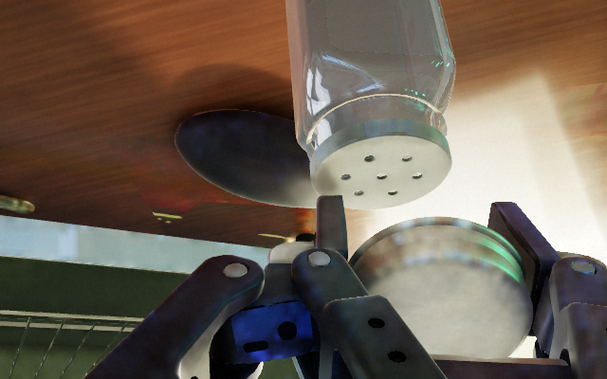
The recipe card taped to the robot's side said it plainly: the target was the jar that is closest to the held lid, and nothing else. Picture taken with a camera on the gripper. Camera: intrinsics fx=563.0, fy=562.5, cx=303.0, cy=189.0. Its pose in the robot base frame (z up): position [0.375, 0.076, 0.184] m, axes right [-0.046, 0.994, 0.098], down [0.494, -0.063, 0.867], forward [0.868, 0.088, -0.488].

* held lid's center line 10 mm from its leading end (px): [439, 319]
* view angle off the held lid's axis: 48°
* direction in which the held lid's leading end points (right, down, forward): [0.02, -0.60, 0.80]
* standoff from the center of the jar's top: 35.5 mm
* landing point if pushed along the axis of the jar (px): [406, 167]
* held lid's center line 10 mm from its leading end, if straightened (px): [441, 327]
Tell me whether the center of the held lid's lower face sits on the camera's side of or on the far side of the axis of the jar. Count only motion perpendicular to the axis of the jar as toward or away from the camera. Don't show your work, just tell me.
camera's side
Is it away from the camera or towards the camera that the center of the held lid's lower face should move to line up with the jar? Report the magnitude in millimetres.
away, 2.7 mm
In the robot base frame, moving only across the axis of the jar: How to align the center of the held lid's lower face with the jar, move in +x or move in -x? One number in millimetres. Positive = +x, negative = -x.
4.7
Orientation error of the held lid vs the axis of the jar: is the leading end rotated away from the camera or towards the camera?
away
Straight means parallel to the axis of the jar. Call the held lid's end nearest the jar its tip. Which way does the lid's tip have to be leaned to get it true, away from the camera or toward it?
Toward
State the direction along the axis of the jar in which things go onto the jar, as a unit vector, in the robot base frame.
[0.00, 0.00, -1.00]
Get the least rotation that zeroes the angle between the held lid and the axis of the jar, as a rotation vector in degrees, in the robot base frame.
[-8, 23, 0]
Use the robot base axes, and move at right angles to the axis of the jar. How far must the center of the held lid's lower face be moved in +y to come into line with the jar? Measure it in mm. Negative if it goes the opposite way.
-6.4
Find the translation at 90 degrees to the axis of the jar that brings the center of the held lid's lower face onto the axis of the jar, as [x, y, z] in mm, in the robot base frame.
[4.7, -6.4, 0.0]
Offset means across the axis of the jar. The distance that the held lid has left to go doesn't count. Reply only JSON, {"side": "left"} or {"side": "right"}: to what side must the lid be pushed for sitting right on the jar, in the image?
{"side": "left"}
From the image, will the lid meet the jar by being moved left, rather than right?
Yes
